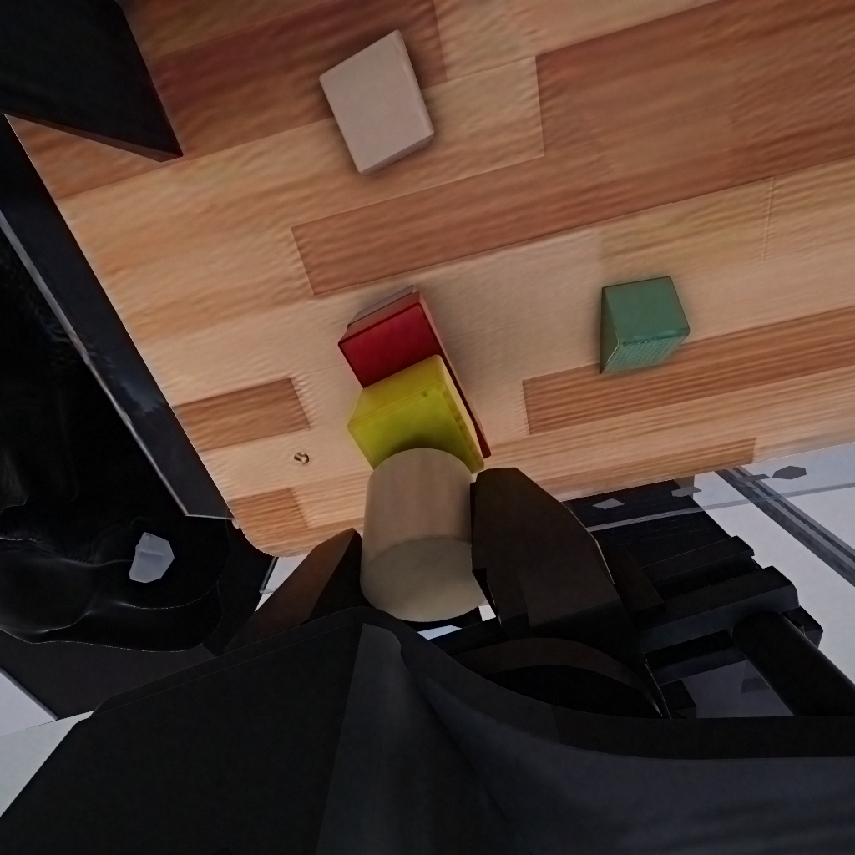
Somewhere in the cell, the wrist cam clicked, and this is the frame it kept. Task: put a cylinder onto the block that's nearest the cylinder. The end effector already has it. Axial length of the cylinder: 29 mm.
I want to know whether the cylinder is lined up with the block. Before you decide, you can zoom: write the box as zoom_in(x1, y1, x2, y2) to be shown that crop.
zoom_in(230, 340, 600, 710)
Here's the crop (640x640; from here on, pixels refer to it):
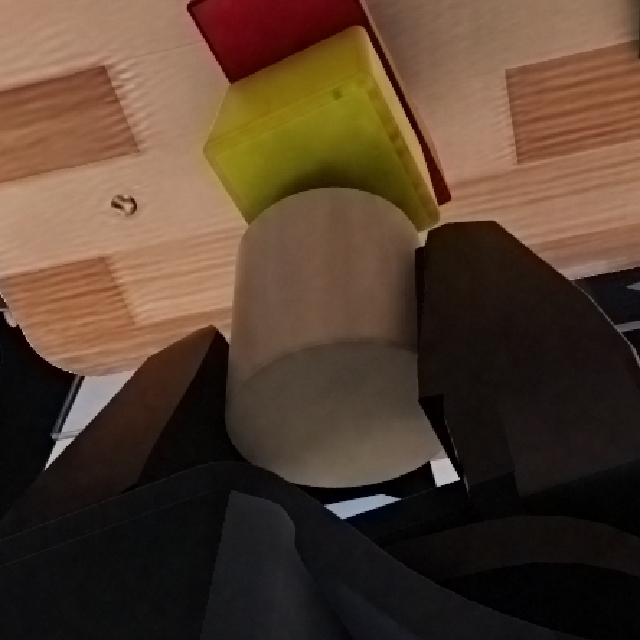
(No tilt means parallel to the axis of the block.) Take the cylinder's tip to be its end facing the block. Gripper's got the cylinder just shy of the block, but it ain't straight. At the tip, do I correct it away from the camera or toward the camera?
Away
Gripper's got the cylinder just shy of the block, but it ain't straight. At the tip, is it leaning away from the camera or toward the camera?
Toward
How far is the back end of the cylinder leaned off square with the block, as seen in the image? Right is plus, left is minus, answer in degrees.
4°
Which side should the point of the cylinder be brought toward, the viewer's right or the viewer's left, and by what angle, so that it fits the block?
The viewer's right, 4°
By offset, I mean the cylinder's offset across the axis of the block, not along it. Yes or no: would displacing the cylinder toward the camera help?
Yes
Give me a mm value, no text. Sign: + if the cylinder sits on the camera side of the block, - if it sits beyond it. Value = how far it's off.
-9.6
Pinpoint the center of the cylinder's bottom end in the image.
[329, 261]
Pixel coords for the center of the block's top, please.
[323, 191]
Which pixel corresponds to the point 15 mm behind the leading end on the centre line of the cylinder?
[336, 334]
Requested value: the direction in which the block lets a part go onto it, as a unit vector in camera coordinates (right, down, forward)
[-0.01, -0.44, 0.90]
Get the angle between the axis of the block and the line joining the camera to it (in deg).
30°
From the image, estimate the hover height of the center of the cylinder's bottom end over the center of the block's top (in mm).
5.3 mm
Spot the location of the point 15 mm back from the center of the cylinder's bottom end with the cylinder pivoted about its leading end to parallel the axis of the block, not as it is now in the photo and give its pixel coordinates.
[329, 325]
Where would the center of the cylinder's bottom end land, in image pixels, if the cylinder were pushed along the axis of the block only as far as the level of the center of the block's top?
[329, 242]
